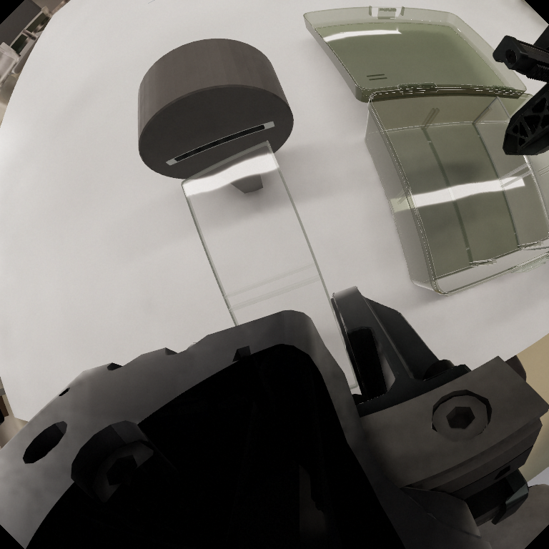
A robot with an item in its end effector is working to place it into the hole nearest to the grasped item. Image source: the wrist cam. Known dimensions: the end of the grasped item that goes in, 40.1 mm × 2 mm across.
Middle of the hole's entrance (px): (217, 142)
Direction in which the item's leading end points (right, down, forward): [-0.36, -0.93, -0.08]

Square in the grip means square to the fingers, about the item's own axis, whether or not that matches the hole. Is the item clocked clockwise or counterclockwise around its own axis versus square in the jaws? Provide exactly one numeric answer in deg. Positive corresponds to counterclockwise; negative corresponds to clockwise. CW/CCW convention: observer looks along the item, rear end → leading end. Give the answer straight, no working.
+1

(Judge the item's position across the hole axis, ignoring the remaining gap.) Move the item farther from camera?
Yes

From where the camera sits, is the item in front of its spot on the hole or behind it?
in front

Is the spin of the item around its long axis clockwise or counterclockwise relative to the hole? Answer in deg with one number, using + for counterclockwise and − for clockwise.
+2
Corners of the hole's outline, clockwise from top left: (173, 158), (263, 124), (265, 128), (177, 161)

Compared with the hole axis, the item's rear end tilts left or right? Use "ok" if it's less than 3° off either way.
Right

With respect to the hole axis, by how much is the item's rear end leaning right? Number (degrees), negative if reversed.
+7
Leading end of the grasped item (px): (222, 161)

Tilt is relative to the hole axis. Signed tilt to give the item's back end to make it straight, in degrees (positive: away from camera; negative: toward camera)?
-7°

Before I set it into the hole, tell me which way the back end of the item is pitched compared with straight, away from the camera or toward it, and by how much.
Away from the camera by 7°
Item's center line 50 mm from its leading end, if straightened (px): (251, 281)
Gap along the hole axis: 11.1 mm
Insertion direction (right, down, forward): [-0.25, -0.97, 0.05]
